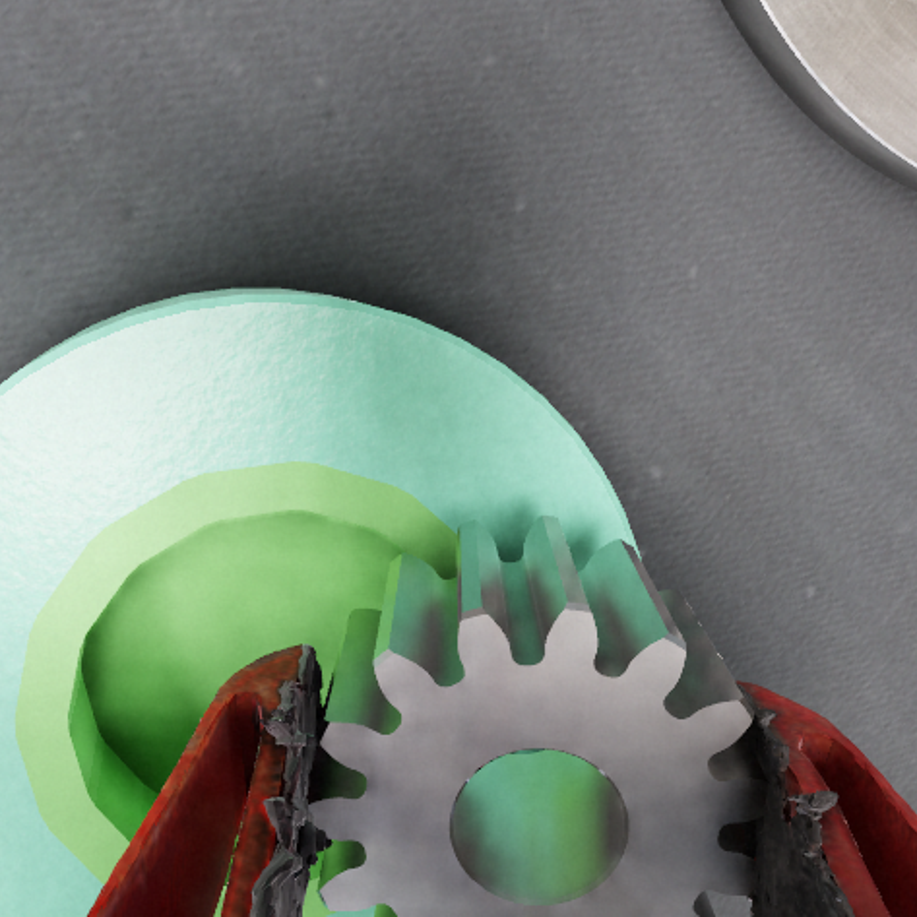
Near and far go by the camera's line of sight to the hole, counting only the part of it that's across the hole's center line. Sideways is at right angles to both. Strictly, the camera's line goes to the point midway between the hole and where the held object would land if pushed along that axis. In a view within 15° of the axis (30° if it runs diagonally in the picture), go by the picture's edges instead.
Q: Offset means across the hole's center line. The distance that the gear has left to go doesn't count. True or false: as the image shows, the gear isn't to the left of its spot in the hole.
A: True
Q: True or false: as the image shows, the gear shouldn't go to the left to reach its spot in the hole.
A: False
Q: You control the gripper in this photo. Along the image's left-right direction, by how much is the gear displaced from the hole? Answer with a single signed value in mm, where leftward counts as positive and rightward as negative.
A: -25.0 mm
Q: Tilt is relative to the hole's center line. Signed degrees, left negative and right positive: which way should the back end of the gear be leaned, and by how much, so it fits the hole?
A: +15.1°
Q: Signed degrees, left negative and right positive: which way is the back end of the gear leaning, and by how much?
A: -15.1°
